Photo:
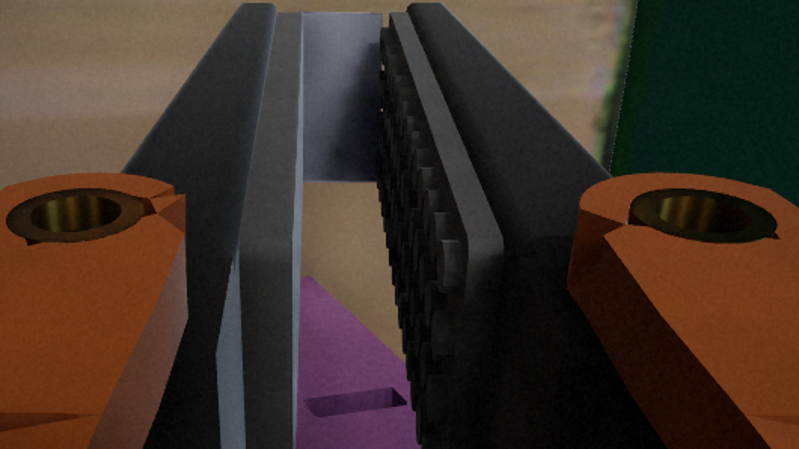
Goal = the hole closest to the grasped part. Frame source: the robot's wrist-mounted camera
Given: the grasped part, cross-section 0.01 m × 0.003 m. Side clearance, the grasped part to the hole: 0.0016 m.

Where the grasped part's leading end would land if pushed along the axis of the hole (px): (338, 406)
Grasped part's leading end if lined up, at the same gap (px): (356, 180)
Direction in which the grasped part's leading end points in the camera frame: [0.00, 0.99, 0.16]
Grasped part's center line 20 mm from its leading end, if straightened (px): (337, 11)
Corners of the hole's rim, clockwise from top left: (302, 399), (392, 387), (409, 404), (315, 417)
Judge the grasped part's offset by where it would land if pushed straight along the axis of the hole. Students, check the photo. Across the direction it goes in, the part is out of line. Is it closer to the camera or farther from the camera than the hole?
Closer
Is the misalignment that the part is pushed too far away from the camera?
No
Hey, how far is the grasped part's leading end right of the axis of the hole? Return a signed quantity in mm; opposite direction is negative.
-2
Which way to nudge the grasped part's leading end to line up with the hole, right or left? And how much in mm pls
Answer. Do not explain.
Right, 2 mm
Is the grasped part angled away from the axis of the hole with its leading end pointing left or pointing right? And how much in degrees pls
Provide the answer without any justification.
Left, 0.7°
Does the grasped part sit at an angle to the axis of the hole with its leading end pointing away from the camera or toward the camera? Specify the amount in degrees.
Toward, 10.5°
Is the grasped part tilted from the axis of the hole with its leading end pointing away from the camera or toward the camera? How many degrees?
Toward, 10.5°
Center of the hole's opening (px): (355, 402)
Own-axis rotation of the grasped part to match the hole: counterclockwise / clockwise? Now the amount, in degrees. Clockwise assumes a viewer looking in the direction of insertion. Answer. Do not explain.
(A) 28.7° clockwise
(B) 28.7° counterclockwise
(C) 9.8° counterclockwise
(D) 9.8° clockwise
C
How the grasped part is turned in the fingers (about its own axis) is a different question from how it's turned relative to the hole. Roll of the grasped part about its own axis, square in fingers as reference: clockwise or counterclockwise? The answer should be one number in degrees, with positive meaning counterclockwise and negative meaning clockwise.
+7.2
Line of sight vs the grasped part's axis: 89.6°
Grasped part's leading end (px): (337, 182)
